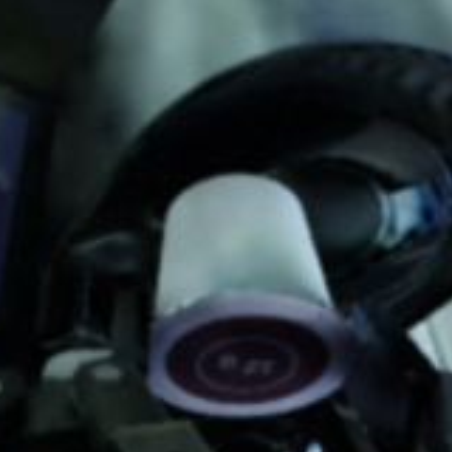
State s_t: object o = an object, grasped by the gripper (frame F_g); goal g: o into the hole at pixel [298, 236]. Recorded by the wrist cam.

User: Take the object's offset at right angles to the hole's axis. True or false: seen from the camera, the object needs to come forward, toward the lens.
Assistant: False
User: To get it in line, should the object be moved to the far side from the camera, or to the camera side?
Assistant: To the far side from the camera, 14.2 mm.
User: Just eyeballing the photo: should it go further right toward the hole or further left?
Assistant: It should go further right.
